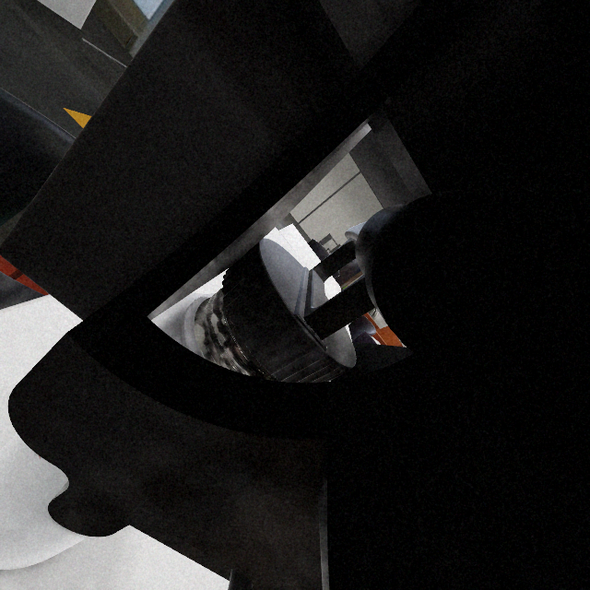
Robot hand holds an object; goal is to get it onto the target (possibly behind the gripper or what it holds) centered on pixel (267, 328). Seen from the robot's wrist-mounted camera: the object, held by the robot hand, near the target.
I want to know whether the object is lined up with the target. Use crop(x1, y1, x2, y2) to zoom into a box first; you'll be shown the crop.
crop(210, 230, 430, 450)
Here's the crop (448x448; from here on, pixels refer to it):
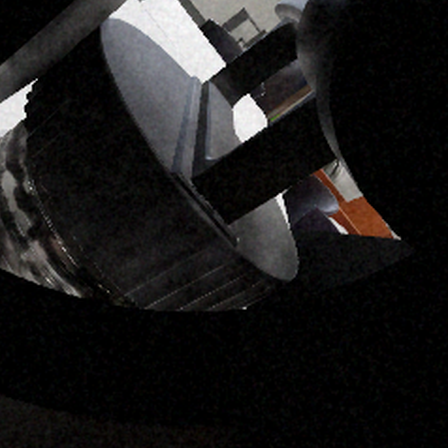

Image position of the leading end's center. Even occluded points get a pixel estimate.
(135, 190)

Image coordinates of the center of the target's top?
(117, 201)

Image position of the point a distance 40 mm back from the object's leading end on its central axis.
(276, 89)

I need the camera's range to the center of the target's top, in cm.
12.2 cm

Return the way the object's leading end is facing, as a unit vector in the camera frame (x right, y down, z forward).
[-0.77, 0.57, 0.28]

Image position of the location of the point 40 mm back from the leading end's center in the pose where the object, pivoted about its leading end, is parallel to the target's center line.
(276, 90)

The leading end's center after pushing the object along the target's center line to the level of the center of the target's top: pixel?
(114, 205)

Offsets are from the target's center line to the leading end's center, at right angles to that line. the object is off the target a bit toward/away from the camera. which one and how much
toward, 2.6 mm

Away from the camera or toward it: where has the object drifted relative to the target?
Toward it

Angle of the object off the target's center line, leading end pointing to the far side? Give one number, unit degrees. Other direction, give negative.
-1

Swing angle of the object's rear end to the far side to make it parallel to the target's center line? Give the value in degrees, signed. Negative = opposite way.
-1
